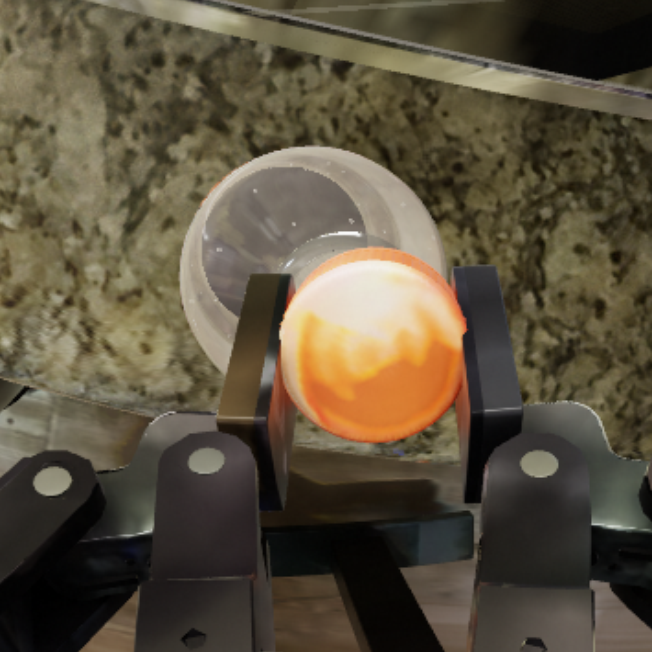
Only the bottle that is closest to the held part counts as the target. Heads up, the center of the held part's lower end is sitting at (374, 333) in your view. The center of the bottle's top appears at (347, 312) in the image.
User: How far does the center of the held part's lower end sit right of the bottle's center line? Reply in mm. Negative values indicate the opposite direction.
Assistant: 0
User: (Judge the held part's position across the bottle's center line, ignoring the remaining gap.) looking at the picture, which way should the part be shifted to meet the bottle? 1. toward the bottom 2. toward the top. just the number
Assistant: 1
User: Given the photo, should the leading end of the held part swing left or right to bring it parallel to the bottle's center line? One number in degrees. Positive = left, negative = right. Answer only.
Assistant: 11
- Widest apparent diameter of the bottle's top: 164 px
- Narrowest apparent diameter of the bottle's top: 157 px
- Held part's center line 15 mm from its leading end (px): (373, 352)
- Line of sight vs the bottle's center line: 13°
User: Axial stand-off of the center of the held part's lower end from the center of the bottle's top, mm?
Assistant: Hard to tell when looking along the axis: roughly 13 to 31 mm. A look from the side would help.
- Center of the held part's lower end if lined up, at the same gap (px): (374, 338)
